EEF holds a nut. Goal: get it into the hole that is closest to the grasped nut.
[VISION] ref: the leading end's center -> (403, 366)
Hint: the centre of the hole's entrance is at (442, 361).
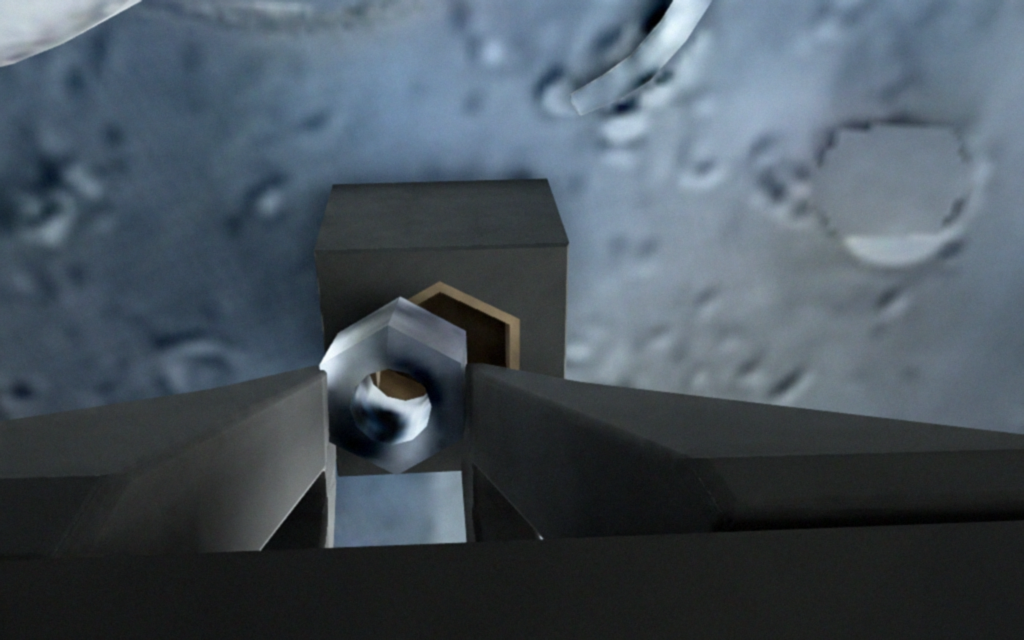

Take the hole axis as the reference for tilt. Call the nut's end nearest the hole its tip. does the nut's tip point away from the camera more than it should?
yes
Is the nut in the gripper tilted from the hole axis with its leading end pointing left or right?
Right
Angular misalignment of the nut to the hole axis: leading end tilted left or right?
Right
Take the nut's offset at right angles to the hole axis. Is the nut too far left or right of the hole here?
left
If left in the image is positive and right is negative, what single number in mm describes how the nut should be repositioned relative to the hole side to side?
-4.6 mm
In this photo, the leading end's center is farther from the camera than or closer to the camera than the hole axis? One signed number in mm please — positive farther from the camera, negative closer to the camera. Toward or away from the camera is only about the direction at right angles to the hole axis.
-0.9
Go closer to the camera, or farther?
Farther.
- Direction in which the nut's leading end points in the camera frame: [0.00, -0.29, 0.96]
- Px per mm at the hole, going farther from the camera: 7.3
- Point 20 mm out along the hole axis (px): (445, 457)
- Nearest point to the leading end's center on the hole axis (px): (443, 374)
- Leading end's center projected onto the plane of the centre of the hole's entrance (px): (404, 354)
